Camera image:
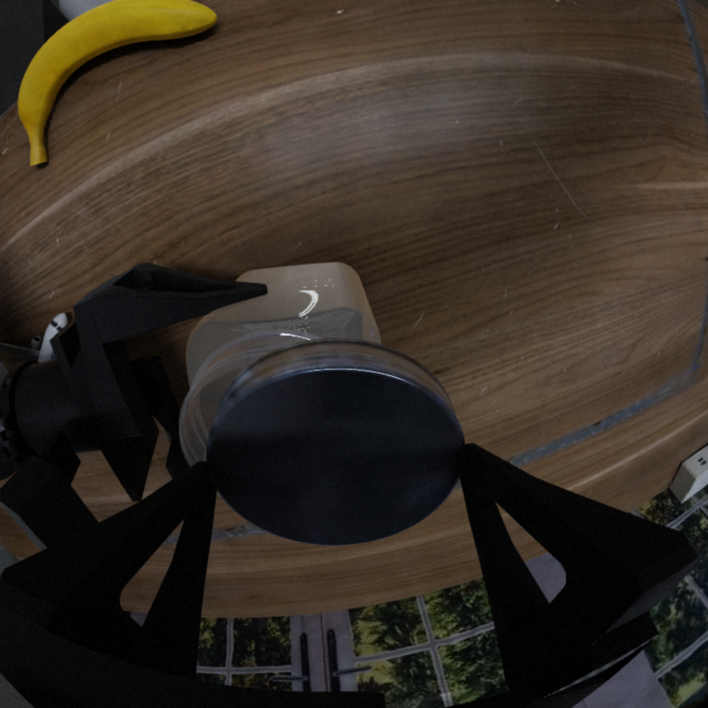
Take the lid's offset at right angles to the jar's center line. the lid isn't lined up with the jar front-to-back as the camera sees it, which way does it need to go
back, away from the camera

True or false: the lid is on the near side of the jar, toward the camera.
True

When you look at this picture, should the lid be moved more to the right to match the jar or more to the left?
left

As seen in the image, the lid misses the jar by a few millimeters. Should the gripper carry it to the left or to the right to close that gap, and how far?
To the left, 19.5 mm

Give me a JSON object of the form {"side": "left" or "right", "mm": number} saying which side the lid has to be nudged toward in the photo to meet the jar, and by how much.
{"side": "left", "mm": 19.5}
